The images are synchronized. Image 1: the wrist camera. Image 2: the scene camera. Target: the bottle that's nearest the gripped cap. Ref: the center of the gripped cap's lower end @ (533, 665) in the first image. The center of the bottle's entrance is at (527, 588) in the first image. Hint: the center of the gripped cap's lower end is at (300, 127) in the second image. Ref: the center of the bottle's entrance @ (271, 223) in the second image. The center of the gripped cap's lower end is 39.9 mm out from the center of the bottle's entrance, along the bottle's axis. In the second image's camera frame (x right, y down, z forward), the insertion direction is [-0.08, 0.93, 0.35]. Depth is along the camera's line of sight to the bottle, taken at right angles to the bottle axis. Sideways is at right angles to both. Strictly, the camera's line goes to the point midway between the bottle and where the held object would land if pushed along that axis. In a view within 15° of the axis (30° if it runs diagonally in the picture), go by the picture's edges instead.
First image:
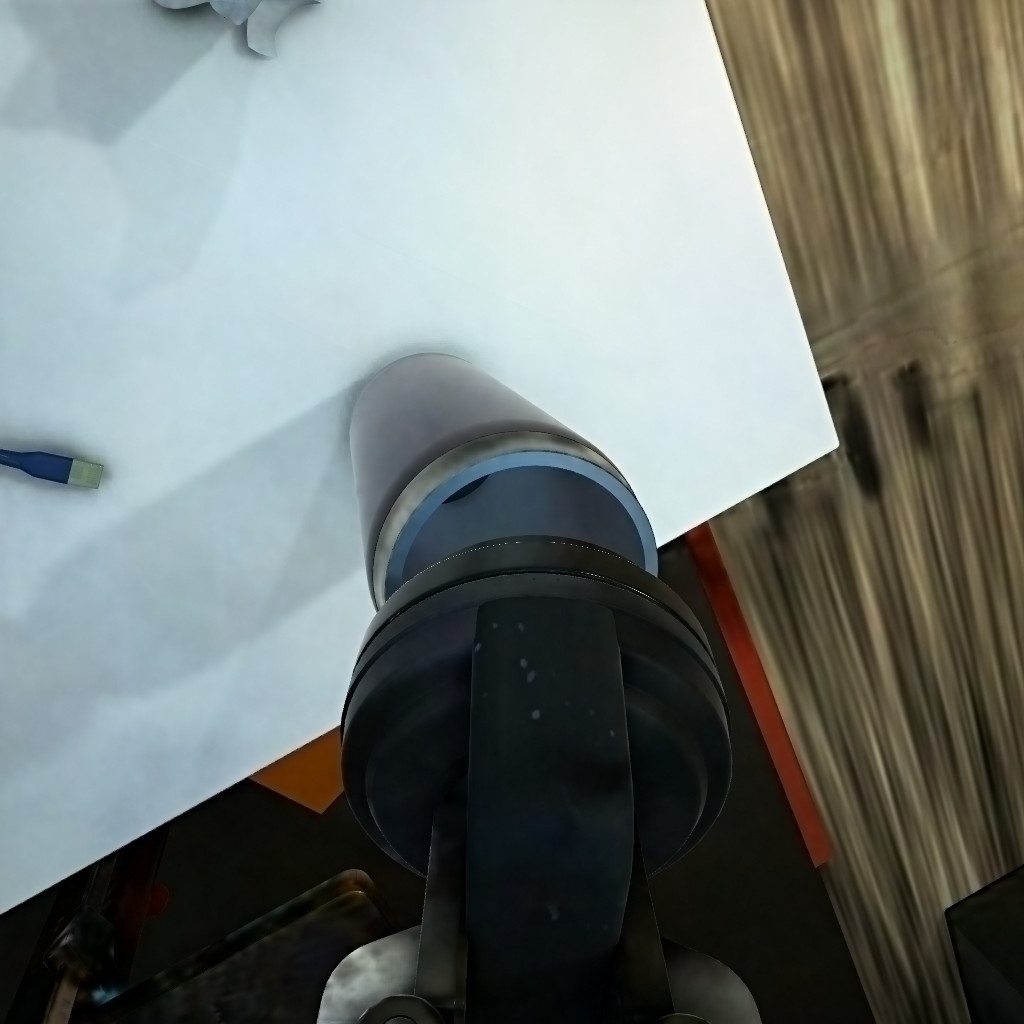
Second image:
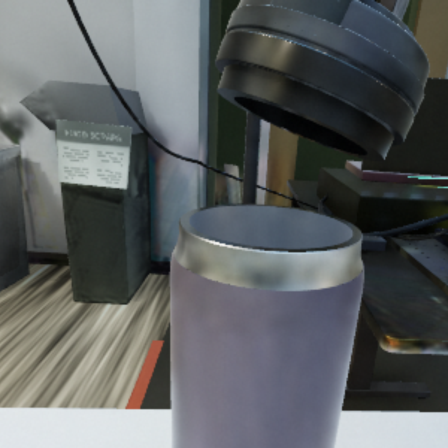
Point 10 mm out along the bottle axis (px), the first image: (536, 603)
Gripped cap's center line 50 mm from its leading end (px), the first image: (536, 867)
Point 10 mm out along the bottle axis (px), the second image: (273, 200)
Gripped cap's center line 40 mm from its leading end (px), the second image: (343, 21)
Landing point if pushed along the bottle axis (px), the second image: (290, 226)
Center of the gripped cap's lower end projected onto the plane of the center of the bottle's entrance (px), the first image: (496, 594)
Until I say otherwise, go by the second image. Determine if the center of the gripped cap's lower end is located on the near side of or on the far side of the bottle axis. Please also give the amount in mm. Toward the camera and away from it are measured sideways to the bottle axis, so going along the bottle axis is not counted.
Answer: Near side, 1.9 mm
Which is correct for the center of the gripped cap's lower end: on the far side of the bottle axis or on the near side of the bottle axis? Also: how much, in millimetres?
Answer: Near side, 1.9 mm
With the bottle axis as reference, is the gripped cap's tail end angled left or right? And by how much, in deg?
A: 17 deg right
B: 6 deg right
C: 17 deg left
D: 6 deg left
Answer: A
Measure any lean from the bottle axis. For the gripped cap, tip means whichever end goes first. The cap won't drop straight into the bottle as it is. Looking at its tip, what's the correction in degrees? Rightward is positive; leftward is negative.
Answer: +17°
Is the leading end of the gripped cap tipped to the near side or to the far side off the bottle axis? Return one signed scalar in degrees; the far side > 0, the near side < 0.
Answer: -7
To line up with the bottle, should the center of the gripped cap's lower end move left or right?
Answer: Left
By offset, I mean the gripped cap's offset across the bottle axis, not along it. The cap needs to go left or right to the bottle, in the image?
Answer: Left
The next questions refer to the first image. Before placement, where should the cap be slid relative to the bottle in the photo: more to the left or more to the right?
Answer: It should be slid more to the right.
